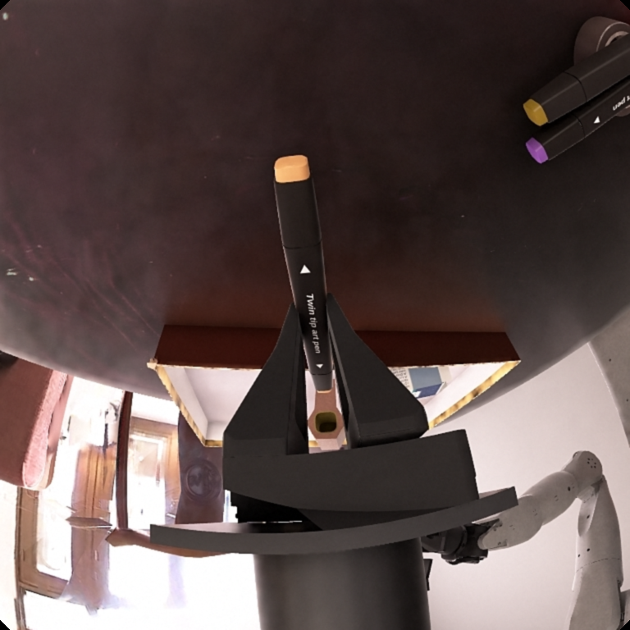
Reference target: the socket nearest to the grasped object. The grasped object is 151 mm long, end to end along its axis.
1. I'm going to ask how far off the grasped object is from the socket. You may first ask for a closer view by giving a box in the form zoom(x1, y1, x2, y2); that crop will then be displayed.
zoom(280, 350, 390, 460)
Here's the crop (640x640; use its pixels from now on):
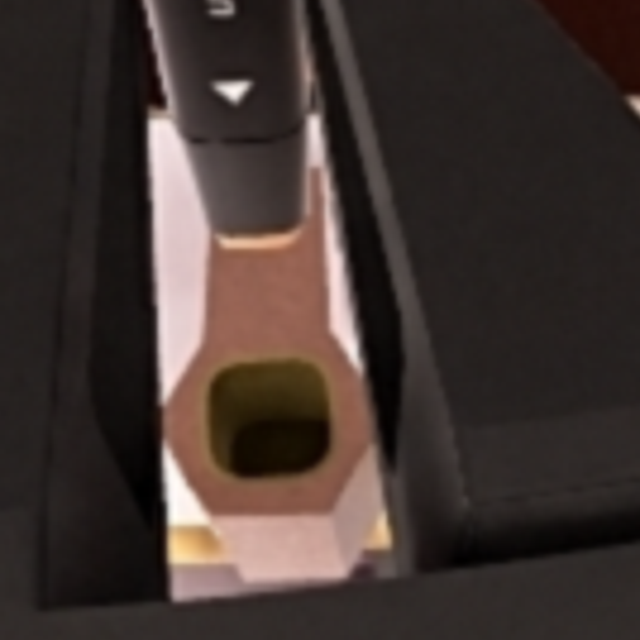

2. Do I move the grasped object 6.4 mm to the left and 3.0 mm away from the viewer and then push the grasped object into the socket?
Not yet. Tilt the grasped object's back end 3° to the left and 3° toward the viewer, pivoting on its leading end. Then make that move, and guide it straight in.
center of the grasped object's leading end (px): [257, 210]
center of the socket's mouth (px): [268, 417]
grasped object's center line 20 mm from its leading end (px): [245, 128]
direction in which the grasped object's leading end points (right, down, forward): [0.09, 0.64, 0.76]
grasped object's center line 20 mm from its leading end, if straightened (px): [239, 137]
